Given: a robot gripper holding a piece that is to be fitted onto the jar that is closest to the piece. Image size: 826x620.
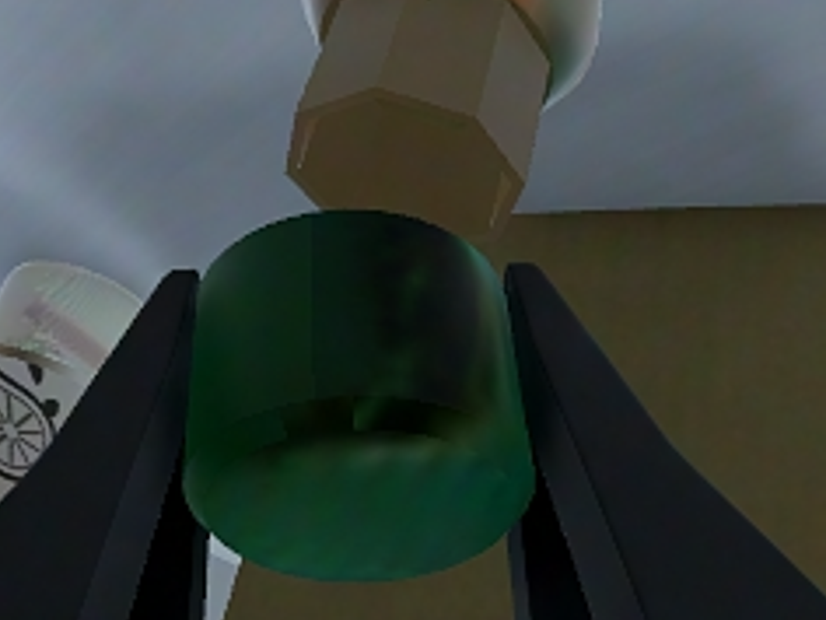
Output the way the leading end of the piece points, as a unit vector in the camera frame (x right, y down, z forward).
[-0.02, -0.80, 0.60]
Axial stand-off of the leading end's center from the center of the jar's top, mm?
15.9 mm
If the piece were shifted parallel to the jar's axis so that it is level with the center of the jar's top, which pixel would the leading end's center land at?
(387, 199)
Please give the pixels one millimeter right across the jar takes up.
9.4
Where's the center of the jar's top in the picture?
(401, 179)
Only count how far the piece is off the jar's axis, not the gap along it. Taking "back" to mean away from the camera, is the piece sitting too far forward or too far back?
too far back
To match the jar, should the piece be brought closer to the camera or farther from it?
Closer
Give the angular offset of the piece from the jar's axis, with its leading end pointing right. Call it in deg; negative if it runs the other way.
-14
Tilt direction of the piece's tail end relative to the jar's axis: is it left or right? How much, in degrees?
Right, 14°
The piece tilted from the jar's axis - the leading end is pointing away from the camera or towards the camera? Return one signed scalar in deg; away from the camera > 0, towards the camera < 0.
11
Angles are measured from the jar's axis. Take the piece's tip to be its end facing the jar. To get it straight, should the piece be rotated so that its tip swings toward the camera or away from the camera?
Toward the camera
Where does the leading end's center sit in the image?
(351, 318)
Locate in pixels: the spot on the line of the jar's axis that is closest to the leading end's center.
(365, 301)
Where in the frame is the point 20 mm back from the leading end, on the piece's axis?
(355, 487)
